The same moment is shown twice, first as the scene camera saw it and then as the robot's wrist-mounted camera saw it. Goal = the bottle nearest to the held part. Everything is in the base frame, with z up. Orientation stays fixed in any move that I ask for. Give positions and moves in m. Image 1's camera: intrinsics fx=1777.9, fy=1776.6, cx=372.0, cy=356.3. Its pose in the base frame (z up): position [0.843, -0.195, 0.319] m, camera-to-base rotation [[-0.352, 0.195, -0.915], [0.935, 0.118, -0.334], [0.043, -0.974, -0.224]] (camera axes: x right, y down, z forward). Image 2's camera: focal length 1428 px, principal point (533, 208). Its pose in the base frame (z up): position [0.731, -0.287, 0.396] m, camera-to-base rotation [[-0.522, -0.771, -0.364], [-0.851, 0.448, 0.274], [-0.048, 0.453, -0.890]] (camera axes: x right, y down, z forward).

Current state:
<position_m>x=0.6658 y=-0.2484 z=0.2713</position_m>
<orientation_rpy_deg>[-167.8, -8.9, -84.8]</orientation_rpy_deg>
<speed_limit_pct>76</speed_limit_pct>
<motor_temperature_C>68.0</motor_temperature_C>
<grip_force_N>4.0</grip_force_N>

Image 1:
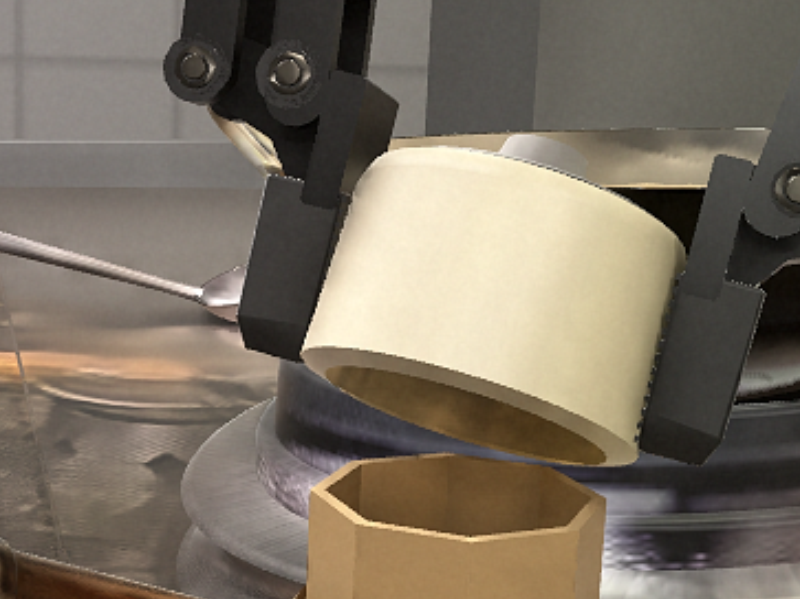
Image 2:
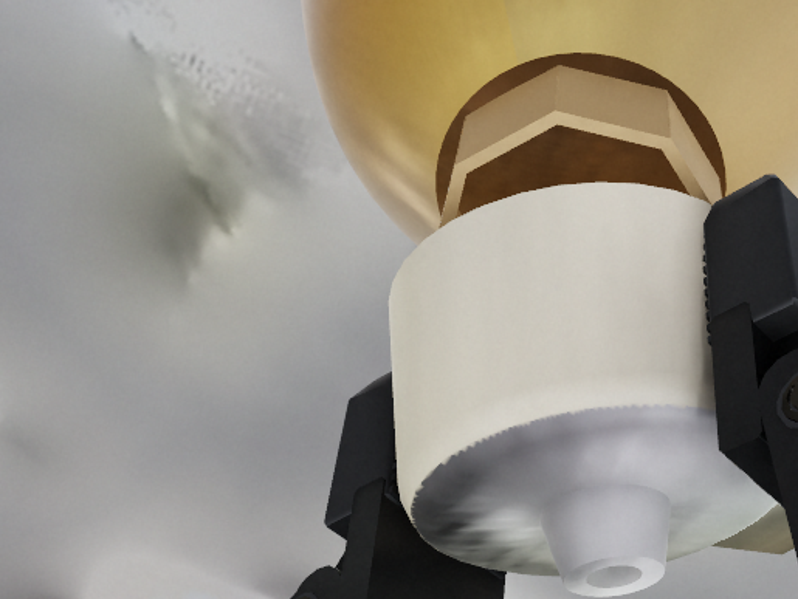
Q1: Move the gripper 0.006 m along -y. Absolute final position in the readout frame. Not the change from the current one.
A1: x=0.6658 y=-0.2544 z=0.2713

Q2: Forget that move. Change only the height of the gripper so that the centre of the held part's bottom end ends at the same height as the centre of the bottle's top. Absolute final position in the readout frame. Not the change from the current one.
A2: x=0.6658 y=-0.2484 z=0.2630
